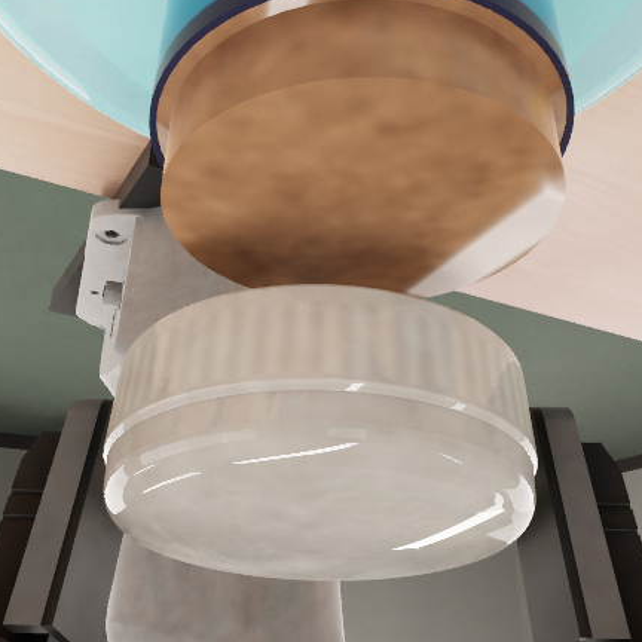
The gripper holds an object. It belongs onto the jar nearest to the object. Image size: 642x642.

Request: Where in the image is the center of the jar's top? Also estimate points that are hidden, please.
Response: (360, 221)

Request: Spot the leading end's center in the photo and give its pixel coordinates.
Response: (321, 398)

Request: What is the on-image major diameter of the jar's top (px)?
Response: 406

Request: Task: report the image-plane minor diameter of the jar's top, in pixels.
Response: 228

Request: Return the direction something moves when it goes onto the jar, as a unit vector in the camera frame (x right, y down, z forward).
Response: [0.00, -0.90, 0.44]

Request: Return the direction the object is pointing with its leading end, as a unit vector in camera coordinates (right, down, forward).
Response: [0.02, -0.82, 0.57]

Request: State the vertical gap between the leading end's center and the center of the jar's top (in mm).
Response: 21.0

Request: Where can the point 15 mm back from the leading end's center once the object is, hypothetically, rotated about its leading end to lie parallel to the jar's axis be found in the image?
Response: (321, 483)

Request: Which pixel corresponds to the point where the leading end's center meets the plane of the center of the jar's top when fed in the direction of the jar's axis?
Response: (322, 293)

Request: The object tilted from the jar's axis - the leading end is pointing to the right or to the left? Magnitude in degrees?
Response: 1° right

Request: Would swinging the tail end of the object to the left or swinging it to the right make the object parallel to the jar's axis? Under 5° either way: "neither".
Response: neither

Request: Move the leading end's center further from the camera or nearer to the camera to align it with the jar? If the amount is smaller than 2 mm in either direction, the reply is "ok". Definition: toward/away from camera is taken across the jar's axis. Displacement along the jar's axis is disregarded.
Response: nearer

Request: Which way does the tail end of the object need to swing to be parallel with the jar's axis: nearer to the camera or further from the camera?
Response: further
